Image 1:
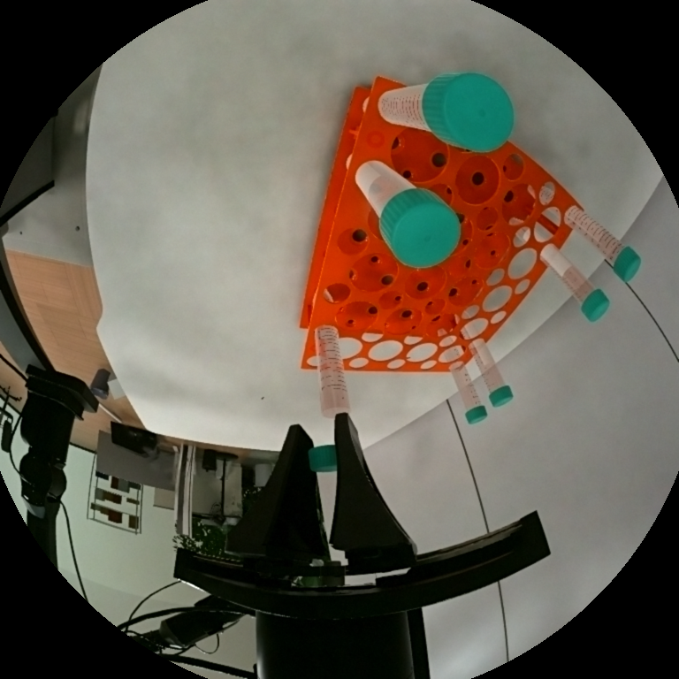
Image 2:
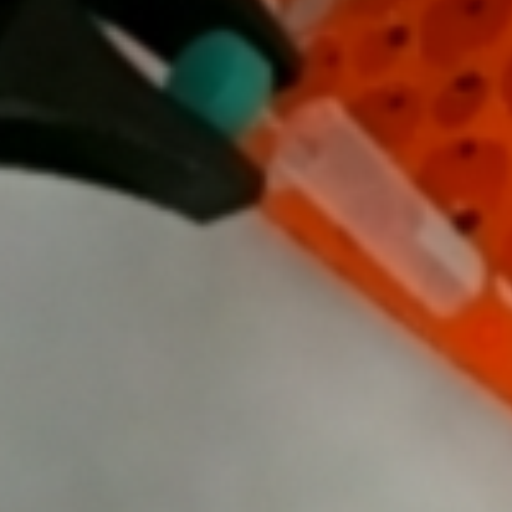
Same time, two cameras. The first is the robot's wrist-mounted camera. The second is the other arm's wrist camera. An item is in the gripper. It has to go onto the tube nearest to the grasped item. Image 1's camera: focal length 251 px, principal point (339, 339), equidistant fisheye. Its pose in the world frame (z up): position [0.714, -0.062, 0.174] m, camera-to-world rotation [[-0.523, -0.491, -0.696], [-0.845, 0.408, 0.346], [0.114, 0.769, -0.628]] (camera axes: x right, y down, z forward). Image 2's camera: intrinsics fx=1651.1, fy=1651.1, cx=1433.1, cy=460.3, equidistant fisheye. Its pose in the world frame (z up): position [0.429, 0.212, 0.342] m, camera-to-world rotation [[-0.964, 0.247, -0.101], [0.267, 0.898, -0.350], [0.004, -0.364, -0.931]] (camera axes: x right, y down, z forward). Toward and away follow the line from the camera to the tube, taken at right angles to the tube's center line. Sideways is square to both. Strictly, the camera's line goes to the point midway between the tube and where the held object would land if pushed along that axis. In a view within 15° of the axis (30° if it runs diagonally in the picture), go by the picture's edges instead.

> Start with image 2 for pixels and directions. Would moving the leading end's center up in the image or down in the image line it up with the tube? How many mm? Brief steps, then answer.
Leading end at (229, 105), tube at (307, 134)
Gap along the axis ≈ 21.4 mm
Pushed straight on, it lands at (288, 163)
Its miss has a component of 34.0 px down in the image
Scale that way ≈ 5.1 px/mm
Offset = 34.0 / 5.1 = 6.7 mm
Answer: up, 6.7 mm
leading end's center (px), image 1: (327, 450)
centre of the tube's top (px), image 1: (336, 413)
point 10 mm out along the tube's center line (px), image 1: (338, 429)
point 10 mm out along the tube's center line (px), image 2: (280, 107)
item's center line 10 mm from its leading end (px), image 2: (199, 75)
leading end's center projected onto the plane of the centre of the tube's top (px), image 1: (324, 414)

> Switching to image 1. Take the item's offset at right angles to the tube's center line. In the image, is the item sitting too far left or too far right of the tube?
Left
